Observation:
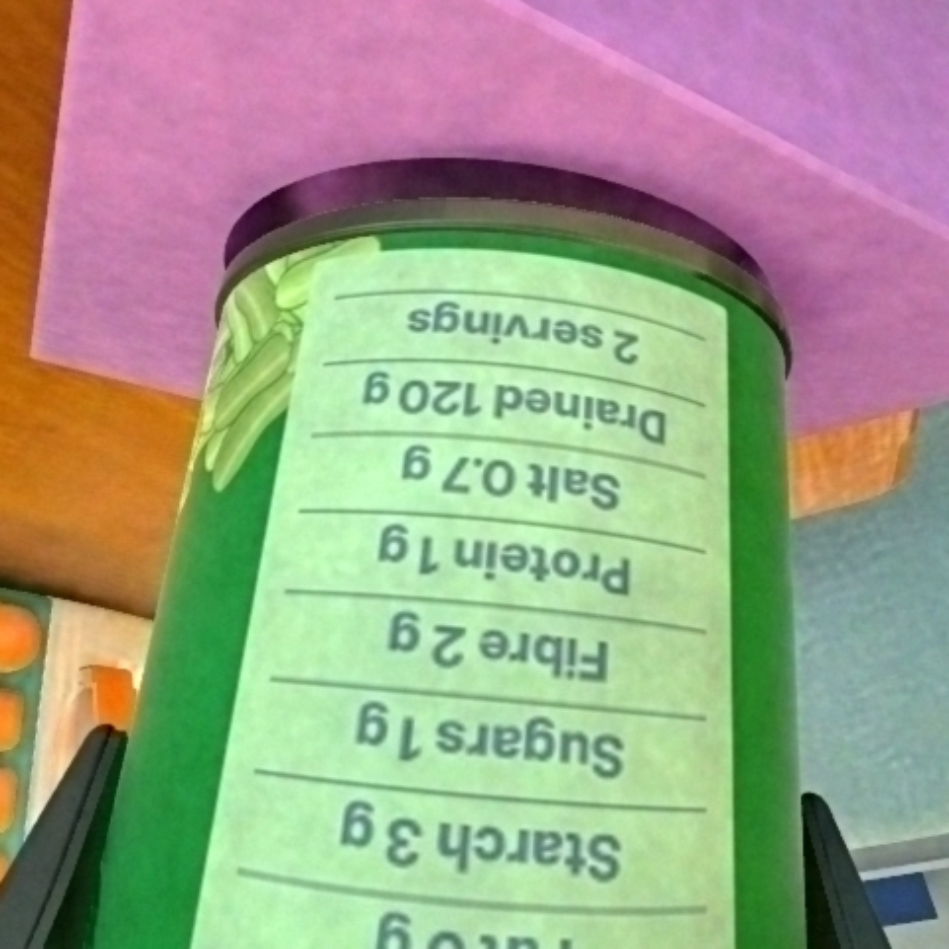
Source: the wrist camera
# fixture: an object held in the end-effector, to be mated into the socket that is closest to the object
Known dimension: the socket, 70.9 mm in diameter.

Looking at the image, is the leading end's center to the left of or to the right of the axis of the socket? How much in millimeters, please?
1.2 mm right

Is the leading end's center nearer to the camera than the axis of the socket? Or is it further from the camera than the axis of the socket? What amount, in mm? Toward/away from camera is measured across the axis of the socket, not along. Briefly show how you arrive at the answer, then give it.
Leading end at (501, 349), socket at (496, 318)
Gap along the axis ≈ 6.5 mm
Pushed straight in, it lands at (507, 302)
Its miss has a component of 17.0 px nearer to the camera
Scale that way ≈ 3.3 px/mm
Offset = 17.0 / 3.3 = 5.2 mm
Answer: 5.2 mm nearer

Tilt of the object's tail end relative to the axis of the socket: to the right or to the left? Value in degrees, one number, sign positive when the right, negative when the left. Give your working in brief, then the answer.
Leading end at (501, 349)
50 mm back along its center line: (462, 790)
If it were straight, that would be at (452, 788)
The difference has a component of 9.8 px to the right
At about 9.59 px/mm, that's 9.8 / 9.59 = 1.0 mm
Its tail end leans asin(1.0 / 50) = 1° that way, so its leading end points to the left
Answer: +1
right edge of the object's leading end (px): (774, 375)
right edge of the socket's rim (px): (760, 348)
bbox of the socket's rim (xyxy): [224, 159, 776, 409]
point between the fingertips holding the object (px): (476, 787)
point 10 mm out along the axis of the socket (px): (488, 388)
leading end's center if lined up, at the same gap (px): (491, 363)
